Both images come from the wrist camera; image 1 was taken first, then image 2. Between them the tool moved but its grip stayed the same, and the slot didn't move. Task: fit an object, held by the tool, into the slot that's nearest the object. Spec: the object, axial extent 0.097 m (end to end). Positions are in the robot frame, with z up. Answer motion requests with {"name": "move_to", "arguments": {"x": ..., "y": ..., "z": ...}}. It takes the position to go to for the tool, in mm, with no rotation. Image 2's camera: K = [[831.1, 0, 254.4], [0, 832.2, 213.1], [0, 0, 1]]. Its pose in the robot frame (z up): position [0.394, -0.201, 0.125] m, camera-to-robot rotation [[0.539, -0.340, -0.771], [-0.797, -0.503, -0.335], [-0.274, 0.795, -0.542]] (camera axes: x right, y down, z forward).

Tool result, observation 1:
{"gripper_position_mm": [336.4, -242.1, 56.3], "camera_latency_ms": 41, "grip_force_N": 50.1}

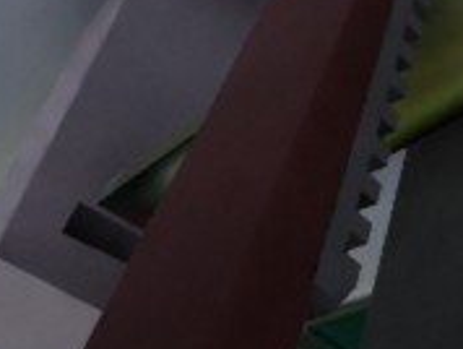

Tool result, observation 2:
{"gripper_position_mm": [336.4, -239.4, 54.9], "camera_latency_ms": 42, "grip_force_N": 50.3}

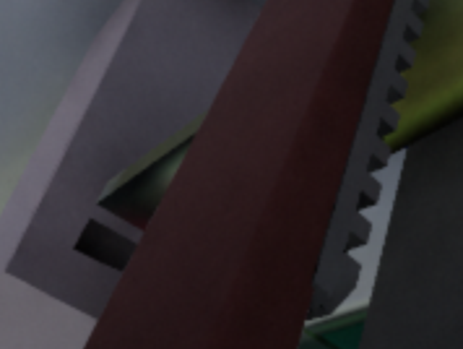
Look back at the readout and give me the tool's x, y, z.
[336.4, -239.4, 54.9]
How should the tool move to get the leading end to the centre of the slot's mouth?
{"name": "move_to", "arguments": {"x": 327.8, "y": -242.4, "z": 56.9}}
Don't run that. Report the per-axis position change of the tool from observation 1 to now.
[0.0, 2.7, -1.4]
